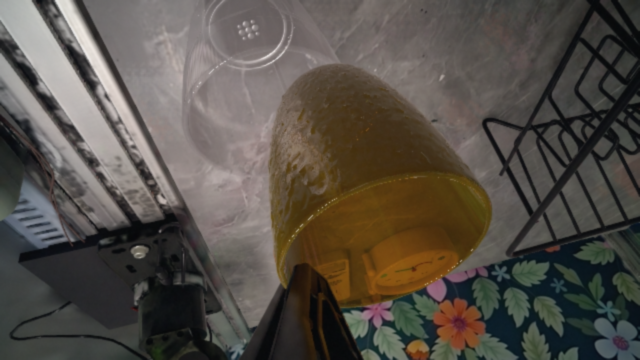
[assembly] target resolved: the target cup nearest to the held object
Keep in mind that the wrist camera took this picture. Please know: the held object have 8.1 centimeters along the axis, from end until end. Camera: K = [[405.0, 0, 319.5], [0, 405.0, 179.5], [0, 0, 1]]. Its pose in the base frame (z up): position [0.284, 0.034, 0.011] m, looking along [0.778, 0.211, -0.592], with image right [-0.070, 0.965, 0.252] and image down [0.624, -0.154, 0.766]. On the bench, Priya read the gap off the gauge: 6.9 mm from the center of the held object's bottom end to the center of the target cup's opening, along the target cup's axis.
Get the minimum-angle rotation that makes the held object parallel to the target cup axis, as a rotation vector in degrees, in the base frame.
[-2, 6, 0]
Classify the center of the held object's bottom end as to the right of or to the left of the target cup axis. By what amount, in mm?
right, 27 mm
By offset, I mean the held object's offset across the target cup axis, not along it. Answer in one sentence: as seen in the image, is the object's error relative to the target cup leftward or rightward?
Its error is rightward.
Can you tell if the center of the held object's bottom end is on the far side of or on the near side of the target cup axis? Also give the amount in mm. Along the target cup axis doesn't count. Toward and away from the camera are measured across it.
near side, 3 mm
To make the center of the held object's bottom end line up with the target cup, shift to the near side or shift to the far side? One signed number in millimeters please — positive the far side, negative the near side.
3
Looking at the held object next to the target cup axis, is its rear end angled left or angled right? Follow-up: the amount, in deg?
left, 1°
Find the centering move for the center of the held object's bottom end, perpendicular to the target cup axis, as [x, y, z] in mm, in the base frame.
[10.3, -25.5, 0.0]
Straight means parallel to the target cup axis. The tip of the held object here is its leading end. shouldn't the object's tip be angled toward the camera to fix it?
yes
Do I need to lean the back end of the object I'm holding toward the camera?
No.
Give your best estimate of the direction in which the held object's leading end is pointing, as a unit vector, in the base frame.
[0.11, 0.04, -0.99]
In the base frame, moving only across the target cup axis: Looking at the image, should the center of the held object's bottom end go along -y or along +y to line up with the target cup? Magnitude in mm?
-y, 26 mm
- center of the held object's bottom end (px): [329, 109]
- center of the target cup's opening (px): [273, 122]
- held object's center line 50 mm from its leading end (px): [360, 185]
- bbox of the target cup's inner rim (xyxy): [188, 51, 351, 175]
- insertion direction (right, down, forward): [-0.25, -0.77, 0.59]
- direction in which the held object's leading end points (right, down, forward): [-0.22, -0.70, 0.68]
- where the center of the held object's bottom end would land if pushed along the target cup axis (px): [326, 99]
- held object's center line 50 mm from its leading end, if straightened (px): [363, 193]
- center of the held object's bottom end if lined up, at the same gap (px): [276, 132]
